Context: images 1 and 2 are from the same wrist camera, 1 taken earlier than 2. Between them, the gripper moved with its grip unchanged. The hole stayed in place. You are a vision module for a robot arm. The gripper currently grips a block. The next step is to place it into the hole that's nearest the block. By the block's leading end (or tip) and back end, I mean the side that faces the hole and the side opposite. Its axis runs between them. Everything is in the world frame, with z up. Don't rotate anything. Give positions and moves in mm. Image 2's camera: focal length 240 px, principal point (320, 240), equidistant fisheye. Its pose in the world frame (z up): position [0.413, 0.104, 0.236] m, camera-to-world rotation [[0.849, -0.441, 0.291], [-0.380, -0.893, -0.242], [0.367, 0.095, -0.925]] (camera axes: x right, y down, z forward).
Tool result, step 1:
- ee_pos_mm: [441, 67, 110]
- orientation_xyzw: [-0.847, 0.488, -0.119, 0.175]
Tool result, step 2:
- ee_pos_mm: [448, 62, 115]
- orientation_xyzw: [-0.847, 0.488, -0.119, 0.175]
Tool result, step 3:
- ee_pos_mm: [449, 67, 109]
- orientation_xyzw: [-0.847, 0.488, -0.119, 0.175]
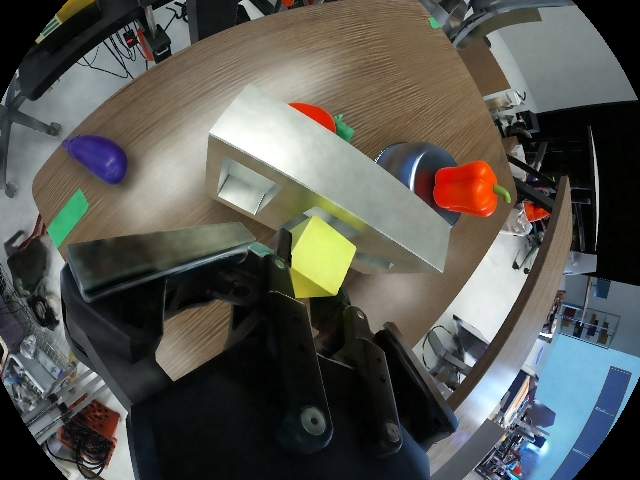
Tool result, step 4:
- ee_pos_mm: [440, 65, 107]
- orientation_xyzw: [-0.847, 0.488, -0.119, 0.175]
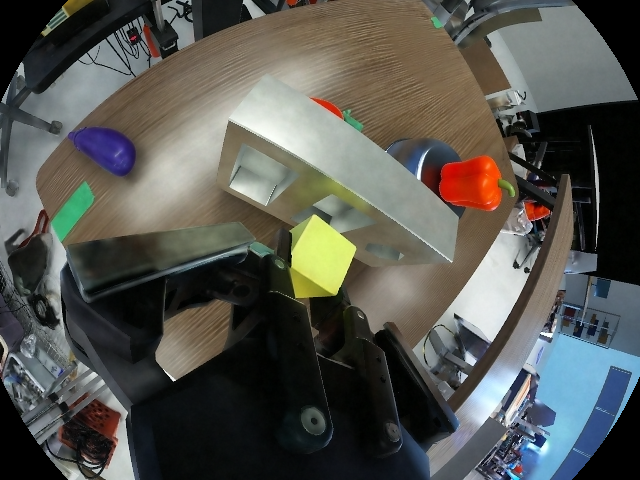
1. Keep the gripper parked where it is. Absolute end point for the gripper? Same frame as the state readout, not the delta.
[440, 65, 107]
